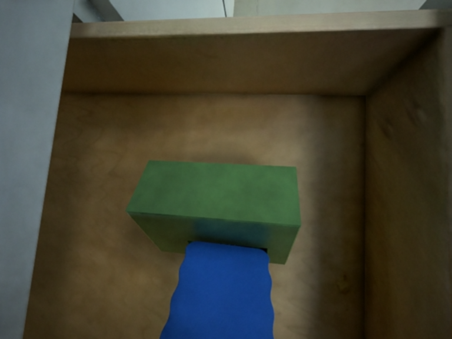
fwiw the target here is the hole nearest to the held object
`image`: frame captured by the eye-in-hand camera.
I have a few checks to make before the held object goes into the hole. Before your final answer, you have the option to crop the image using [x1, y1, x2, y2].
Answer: [170, 189, 320, 339]
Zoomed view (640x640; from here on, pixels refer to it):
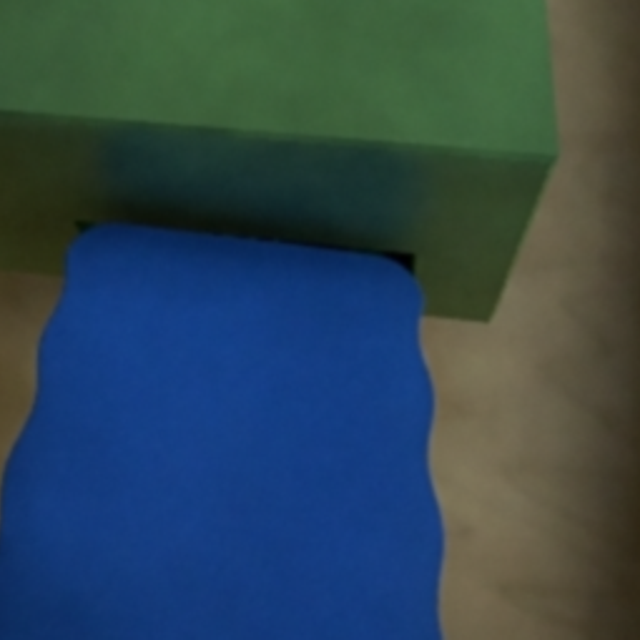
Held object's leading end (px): (245, 280)
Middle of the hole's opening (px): (247, 263)
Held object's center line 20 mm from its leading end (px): (231, 406)
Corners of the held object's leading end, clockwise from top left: (96, 215), (407, 256), (383, 342), (97, 303)
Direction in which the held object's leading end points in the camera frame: [0.10, -0.55, 0.83]
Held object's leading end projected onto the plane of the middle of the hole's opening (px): (248, 251)

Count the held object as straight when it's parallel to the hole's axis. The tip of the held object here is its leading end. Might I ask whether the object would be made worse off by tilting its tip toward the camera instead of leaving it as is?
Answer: No

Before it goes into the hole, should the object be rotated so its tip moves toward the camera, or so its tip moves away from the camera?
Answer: It should be rotated so its tip moves toward the camera.

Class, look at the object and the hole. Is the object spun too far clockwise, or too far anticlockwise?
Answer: clockwise

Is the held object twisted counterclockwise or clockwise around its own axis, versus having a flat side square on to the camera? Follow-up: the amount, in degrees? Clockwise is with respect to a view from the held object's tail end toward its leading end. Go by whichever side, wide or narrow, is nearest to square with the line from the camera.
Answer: 0.7° clockwise

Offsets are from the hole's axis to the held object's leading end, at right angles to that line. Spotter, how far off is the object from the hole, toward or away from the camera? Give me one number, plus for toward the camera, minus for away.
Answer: +5.6 mm

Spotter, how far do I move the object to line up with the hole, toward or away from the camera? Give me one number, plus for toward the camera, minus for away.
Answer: -5.6 mm

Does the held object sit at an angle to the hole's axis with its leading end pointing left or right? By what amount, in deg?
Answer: 0.7° left

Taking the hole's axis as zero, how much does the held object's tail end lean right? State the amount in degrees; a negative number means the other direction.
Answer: 0.7
